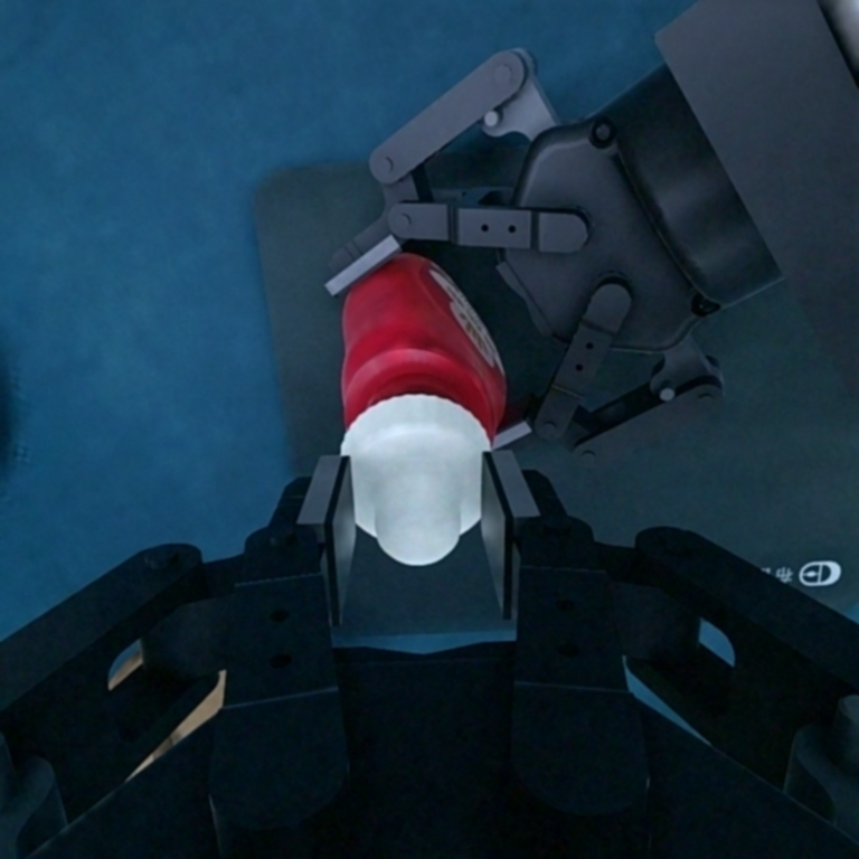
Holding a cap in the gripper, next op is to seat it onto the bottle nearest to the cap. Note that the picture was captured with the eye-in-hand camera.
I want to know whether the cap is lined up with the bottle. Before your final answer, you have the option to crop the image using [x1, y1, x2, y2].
[270, 290, 550, 570]
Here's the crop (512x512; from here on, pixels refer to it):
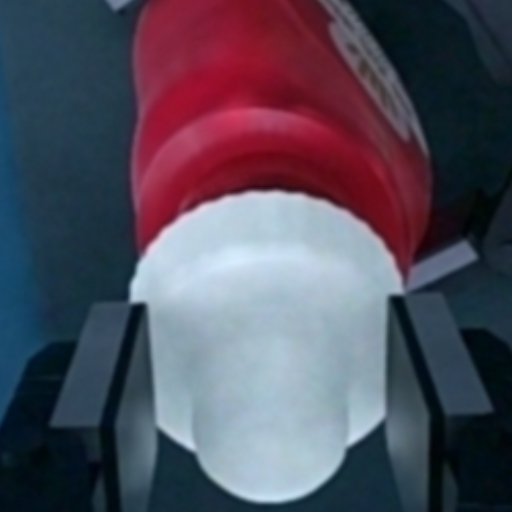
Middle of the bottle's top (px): [266, 270]
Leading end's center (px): [267, 307]
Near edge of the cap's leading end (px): [286, 190]
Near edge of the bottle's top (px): [278, 171]
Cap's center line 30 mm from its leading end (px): [271, 453]
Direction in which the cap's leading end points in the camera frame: [-0.03, -0.55, 0.83]
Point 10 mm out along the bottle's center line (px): [262, 295]
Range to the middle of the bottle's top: 18.1 cm
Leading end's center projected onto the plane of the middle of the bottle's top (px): [269, 286]
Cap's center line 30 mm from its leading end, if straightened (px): [255, 402]
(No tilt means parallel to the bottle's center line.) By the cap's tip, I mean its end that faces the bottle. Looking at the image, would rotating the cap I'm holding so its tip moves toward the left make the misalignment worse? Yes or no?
Yes
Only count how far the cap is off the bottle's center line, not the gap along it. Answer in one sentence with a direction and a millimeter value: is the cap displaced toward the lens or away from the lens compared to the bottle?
It is displaced 2.4 mm away from the lens.
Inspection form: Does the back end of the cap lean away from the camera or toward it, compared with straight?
The back end leans 14° away from the camera.
